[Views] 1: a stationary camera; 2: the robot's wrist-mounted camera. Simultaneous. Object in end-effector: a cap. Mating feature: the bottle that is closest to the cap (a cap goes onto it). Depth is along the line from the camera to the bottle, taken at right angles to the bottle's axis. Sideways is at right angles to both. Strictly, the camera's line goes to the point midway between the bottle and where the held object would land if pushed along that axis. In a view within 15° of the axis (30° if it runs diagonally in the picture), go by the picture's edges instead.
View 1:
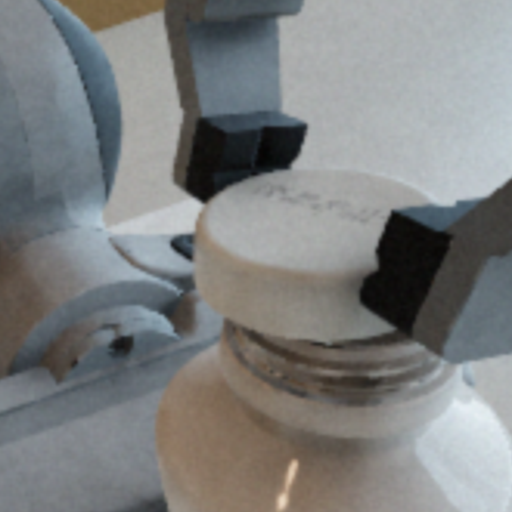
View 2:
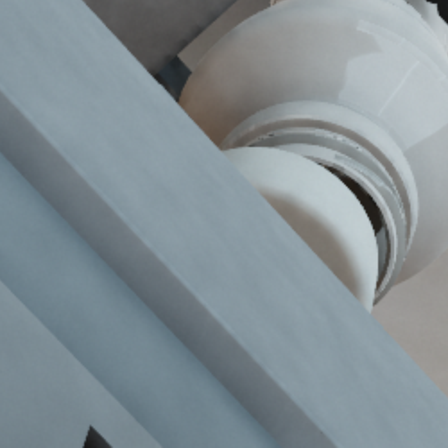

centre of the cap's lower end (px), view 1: (307, 275)
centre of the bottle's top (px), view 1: (341, 290)
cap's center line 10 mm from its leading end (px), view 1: (312, 228)
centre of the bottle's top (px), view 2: (298, 244)
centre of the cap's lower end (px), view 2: (262, 253)
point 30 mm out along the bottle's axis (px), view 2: (269, 347)
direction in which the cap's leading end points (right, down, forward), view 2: [0.18, -0.29, 0.94]
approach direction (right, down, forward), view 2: [0.16, -0.30, 0.94]
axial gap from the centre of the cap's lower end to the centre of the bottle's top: 3.2 mm
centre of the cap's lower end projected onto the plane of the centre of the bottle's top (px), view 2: (265, 244)
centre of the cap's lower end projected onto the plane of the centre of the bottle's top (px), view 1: (306, 288)

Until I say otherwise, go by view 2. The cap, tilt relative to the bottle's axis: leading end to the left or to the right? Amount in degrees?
1° right
